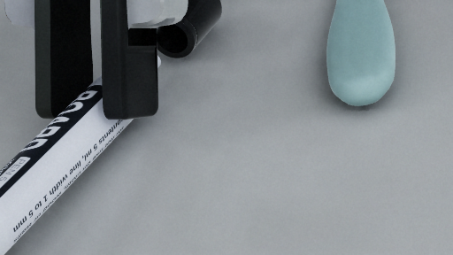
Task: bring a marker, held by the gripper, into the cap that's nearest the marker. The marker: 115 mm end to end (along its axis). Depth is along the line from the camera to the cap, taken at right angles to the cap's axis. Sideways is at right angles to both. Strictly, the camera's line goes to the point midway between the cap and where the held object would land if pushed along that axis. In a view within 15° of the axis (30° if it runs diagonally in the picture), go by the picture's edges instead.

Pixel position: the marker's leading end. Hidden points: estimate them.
[155, 59]
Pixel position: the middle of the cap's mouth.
[171, 38]
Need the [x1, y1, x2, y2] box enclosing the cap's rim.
[156, 23, 187, 52]
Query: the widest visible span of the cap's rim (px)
34 px
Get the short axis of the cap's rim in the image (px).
26 px
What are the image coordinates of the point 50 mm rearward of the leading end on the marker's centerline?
[80, 133]
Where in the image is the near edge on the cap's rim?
[179, 27]
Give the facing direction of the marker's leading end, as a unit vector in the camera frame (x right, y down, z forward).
[0.40, -0.48, 0.78]
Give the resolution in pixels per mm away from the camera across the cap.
2.4
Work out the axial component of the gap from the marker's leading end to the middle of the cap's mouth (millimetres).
6.8 mm
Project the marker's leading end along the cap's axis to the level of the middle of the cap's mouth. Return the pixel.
[162, 48]
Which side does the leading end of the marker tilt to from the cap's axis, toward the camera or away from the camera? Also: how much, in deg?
Away, 1.2 degrees
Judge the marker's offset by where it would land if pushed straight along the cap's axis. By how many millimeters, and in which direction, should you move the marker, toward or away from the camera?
5.6 mm toward the camera
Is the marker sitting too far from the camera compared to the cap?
Yes
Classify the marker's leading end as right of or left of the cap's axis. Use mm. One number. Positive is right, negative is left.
-0.5
